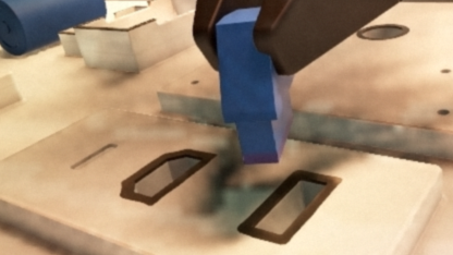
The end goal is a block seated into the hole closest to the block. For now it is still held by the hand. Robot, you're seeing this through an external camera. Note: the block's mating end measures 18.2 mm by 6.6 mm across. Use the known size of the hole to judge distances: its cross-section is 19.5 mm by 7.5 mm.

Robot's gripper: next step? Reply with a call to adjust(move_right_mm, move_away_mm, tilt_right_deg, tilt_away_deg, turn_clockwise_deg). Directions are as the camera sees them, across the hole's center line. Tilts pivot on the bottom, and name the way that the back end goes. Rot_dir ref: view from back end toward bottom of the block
adjust(2.1, -2.0, 1, 0, 23)
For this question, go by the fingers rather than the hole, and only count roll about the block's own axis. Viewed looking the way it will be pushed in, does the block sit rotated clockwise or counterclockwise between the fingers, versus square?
counterclockwise
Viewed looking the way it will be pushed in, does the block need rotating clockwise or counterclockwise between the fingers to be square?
clockwise
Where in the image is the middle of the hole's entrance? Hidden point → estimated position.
(291, 203)
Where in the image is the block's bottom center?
(270, 139)
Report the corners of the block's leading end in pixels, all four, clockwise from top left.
(264, 120), (293, 118), (278, 162), (244, 164)
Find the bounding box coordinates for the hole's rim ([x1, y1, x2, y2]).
[250, 176, 328, 235]
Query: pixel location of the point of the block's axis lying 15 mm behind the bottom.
(257, 70)
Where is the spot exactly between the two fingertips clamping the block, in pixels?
(246, 62)
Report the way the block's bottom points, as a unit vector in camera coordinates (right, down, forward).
[0.14, 0.89, 0.44]
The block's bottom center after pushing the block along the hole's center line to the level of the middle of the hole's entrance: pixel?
(281, 199)
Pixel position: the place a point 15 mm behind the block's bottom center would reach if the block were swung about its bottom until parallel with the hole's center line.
(258, 70)
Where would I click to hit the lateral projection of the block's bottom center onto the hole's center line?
(281, 142)
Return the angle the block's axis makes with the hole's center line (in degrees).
1
